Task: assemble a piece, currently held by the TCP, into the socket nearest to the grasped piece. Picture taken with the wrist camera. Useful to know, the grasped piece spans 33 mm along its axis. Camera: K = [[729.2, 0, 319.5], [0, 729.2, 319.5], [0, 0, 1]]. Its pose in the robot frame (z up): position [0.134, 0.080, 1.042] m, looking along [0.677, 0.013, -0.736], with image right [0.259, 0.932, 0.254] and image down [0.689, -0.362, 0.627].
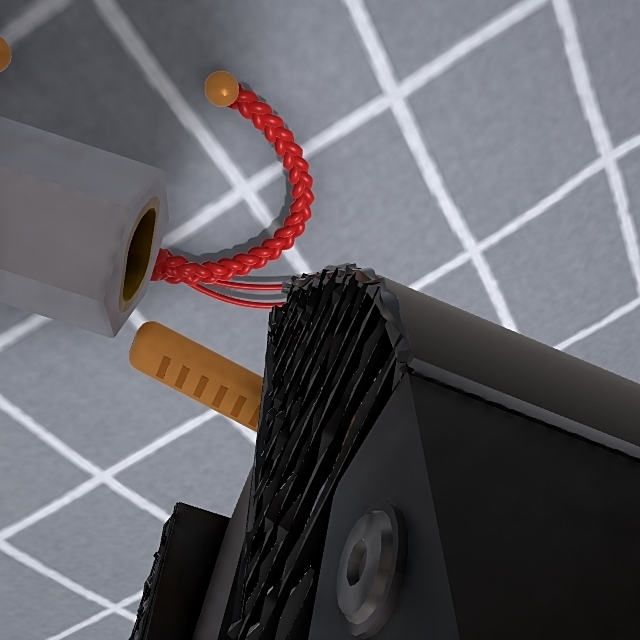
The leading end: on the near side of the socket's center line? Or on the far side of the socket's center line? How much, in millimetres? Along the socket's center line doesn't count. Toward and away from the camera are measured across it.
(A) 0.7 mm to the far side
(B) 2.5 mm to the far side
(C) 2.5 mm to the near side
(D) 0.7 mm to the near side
B
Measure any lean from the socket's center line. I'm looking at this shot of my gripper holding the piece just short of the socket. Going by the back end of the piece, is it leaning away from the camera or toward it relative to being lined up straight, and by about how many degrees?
Away from the camera, 2.1°
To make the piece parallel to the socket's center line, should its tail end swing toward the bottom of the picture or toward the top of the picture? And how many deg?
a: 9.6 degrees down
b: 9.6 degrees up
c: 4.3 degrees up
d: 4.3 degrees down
b
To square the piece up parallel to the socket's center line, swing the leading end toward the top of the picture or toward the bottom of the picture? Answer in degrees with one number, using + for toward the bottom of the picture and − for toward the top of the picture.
+9.6
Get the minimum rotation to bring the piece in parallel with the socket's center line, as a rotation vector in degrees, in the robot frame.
[-6, -1, 8]
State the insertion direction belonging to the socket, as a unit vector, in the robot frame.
[-0.47, -0.77, -0.43]
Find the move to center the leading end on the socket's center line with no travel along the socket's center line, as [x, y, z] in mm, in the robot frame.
[-7.2, 6.4, -3.8]
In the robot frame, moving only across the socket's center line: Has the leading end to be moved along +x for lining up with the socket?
No
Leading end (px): x=134, y=339
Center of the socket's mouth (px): x=139, y=255
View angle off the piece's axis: 80.2 degrees
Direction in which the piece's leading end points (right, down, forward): [-0.88, -0.47, -0.04]
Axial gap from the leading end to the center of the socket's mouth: 2.2 mm
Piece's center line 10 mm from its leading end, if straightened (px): x=210, y=364
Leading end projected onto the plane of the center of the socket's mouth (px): x=117, y=334
